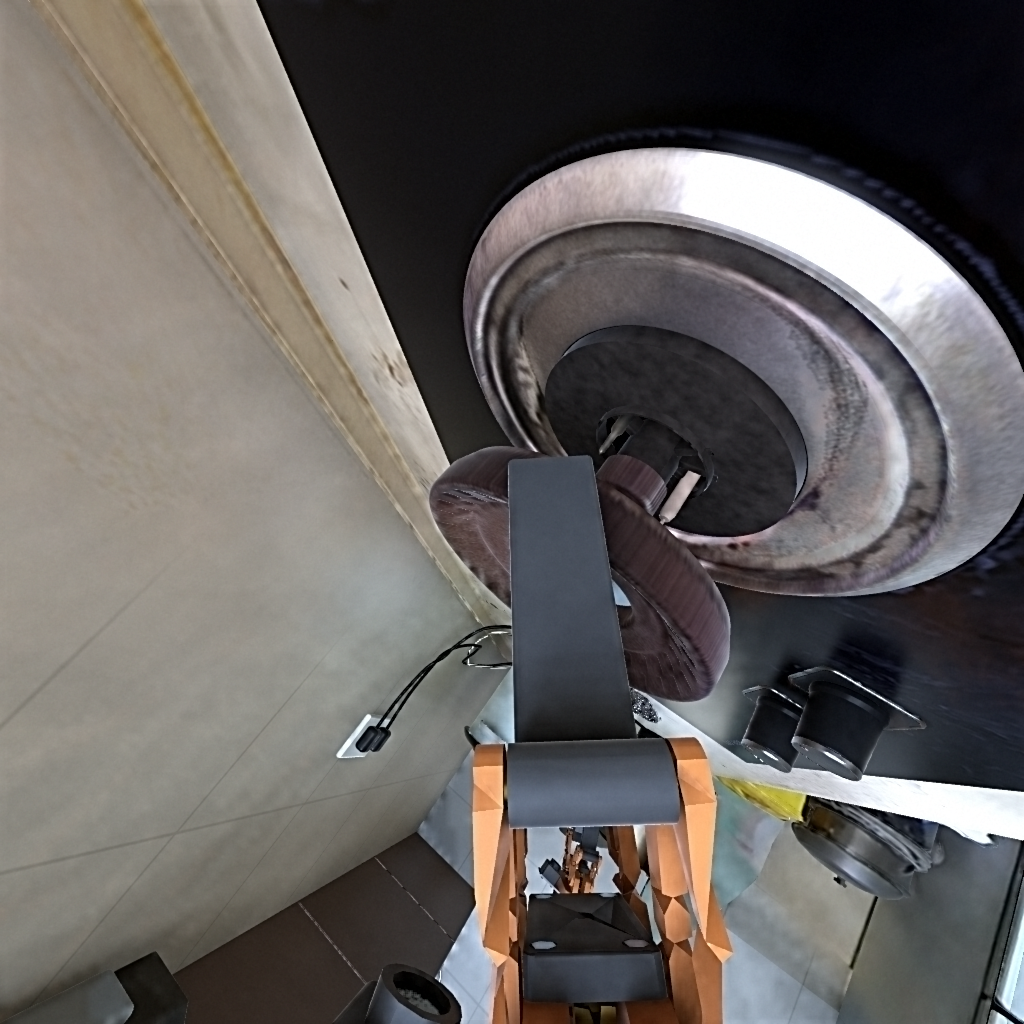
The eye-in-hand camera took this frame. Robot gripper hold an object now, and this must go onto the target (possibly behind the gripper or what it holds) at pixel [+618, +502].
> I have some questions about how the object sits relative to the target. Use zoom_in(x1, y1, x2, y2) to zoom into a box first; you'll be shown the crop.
zoom_in(410, 390, 790, 770)
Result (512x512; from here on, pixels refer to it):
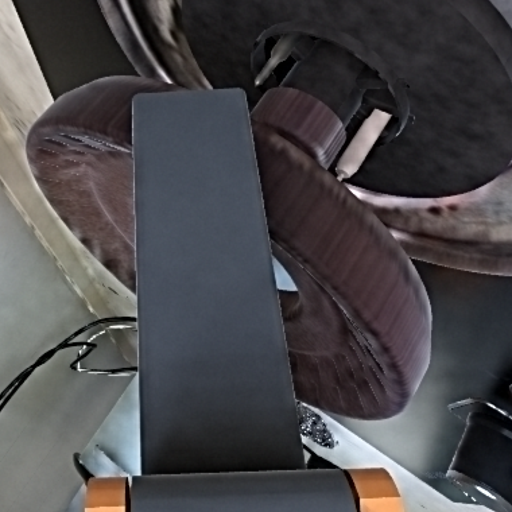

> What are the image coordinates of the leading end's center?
[227, 228]

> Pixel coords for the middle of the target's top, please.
[281, 151]

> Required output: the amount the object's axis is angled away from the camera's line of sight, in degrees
68°

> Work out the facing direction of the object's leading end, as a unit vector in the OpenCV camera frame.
[0.60, -0.71, 0.37]

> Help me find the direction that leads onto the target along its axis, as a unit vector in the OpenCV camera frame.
[0.59, -0.75, 0.31]

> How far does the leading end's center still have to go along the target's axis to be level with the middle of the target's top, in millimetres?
30 mm

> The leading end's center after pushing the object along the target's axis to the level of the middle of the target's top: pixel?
[281, 151]

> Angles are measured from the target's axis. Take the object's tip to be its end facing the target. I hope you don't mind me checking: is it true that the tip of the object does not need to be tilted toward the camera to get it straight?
No

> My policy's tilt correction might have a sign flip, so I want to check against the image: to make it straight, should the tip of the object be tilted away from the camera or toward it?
The tip should be tilted toward the camera.

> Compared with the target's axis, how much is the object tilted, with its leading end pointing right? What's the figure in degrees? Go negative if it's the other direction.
1

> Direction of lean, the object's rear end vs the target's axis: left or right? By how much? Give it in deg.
left, 1°
